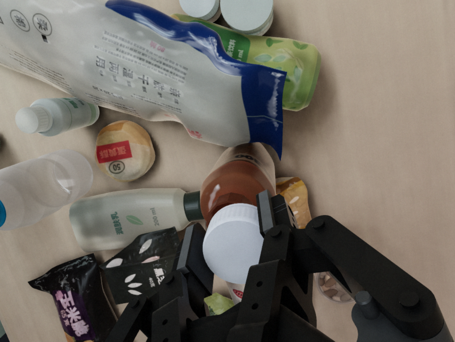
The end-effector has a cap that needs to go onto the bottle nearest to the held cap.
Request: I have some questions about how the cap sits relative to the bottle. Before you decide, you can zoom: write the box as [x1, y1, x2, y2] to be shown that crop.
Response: [180, 140, 340, 300]
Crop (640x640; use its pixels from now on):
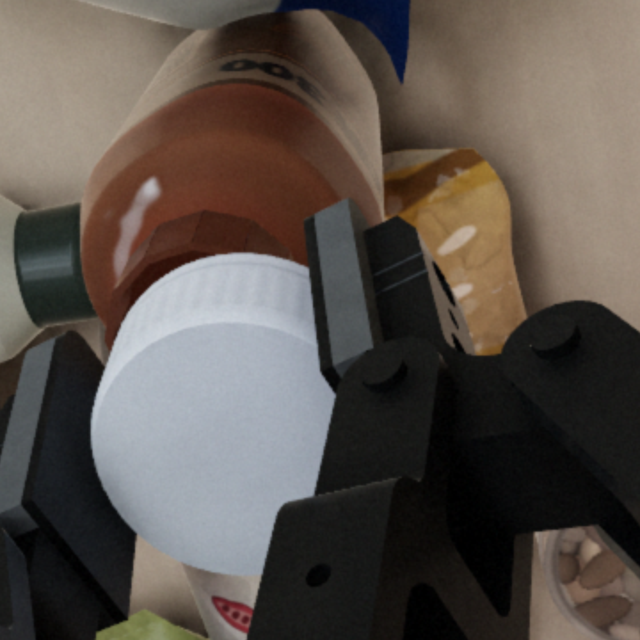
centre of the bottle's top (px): [201, 335]
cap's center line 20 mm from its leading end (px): [236, 449]
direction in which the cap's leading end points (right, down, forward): [0.11, -0.31, 0.94]
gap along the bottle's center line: 33.6 mm
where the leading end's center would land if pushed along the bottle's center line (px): [265, 288]
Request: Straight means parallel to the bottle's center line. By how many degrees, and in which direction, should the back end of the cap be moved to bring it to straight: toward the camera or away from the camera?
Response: 3°, toward the camera
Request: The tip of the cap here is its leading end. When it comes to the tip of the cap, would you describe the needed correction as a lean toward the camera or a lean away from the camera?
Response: Away
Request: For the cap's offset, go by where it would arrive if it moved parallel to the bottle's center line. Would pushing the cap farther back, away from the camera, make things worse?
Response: No
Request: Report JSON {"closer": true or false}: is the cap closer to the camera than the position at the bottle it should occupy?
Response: {"closer": true}
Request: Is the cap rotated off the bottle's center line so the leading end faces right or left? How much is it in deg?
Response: left, 1°
